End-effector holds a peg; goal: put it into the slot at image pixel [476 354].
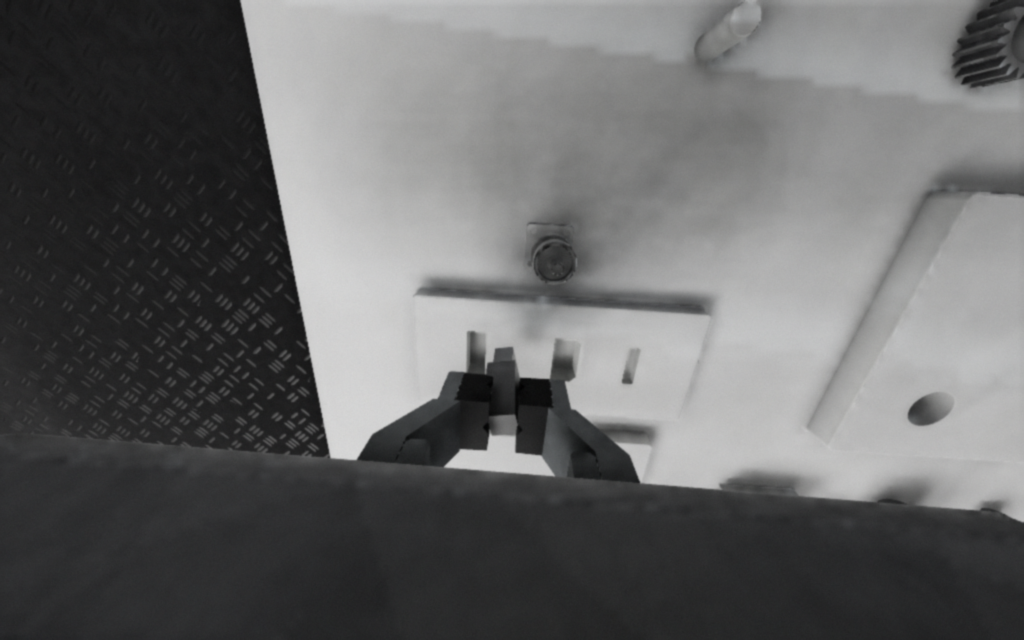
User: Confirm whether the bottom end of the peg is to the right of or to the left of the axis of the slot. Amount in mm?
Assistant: 13.2 mm right
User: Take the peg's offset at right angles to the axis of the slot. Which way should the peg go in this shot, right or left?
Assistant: It should go left.
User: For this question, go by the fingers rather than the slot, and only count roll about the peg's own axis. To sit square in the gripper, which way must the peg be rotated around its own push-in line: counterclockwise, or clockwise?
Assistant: It must be rotated clockwise, by 12.8 degrees.
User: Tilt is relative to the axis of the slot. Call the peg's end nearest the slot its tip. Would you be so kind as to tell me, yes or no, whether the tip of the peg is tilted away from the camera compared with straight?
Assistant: No
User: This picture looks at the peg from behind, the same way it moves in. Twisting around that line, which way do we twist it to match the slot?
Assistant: Clockwise.
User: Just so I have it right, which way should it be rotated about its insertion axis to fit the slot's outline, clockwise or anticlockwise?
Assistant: Clockwise
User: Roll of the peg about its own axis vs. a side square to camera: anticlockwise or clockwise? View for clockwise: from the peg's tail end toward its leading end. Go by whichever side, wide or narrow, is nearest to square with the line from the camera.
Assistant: anticlockwise
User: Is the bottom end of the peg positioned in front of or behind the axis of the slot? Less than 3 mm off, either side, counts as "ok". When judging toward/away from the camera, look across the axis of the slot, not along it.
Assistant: in front
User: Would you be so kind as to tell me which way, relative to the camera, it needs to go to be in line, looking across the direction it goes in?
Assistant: Away from the camera
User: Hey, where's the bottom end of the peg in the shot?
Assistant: (508, 366)
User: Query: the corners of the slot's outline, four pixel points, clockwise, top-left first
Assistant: (466, 331), (486, 332), (484, 376), (466, 375)
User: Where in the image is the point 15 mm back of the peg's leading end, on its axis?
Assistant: (505, 398)
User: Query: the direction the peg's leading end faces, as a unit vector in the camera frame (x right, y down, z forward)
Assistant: [0.05, -0.59, 0.81]
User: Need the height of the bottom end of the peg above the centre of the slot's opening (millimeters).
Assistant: 14.9
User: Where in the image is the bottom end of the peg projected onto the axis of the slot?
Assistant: (471, 373)
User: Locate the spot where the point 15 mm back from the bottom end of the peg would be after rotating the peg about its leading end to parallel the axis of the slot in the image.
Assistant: (506, 389)
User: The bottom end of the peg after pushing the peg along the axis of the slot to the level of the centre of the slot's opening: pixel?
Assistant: (509, 347)
